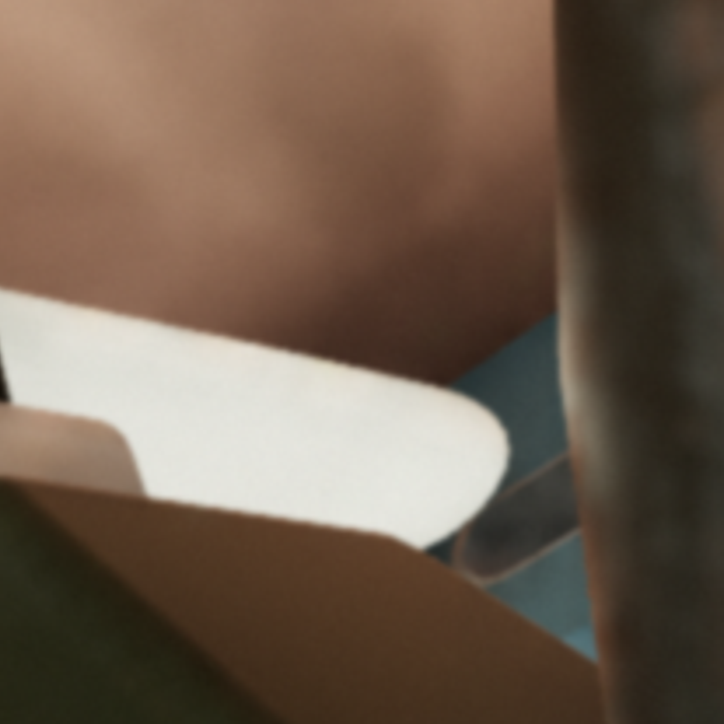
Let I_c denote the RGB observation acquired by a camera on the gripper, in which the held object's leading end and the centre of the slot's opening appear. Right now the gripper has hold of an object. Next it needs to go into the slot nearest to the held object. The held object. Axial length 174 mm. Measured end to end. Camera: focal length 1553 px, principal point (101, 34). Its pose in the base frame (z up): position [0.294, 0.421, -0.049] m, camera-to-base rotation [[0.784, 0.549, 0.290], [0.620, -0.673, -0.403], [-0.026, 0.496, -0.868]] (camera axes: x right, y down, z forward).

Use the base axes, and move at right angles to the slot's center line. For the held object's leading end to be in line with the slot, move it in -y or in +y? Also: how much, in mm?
+y, 5.1 mm
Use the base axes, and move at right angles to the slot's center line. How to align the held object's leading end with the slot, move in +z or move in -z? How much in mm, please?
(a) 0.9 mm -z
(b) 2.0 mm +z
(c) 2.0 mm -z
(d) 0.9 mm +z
c
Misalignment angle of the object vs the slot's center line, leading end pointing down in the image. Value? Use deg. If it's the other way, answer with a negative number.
-16
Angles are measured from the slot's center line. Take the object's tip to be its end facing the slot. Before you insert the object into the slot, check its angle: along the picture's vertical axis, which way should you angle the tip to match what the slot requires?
Down
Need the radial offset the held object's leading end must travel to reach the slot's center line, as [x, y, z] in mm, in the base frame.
[0.3, 5.1, -2.0]
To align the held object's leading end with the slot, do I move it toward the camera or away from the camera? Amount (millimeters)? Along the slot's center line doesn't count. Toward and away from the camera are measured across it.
toward, 0.7 mm
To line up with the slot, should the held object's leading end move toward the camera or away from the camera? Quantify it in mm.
toward, 0.7 mm
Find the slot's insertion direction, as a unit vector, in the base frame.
[1.00, -0.07, 0.00]
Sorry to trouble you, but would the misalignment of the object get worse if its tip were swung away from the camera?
Yes
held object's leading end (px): (471, 500)
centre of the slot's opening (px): (559, 499)
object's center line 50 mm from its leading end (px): (53, 385)
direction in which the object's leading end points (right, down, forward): [0.83, 0.33, 0.45]
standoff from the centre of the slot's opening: 8.2 mm
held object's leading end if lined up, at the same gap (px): (506, 459)
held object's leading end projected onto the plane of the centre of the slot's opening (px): (524, 540)
